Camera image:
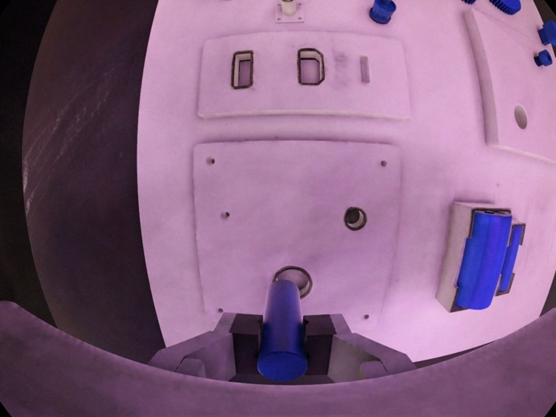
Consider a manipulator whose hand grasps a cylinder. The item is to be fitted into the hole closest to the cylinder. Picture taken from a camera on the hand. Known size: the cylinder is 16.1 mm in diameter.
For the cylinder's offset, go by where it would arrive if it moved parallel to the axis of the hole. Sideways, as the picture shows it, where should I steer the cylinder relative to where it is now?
Further right
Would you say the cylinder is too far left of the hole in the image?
Yes
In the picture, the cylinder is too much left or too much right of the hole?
Too much left
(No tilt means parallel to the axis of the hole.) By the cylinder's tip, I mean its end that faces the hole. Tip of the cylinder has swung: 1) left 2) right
1
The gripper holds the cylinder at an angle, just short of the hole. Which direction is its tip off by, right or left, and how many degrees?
Left, 4 degrees
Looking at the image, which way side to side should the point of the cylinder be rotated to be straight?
Right
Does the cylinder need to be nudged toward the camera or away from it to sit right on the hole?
Away from it
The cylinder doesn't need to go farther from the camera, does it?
Yes, it does.
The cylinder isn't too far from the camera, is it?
No, it isn't.
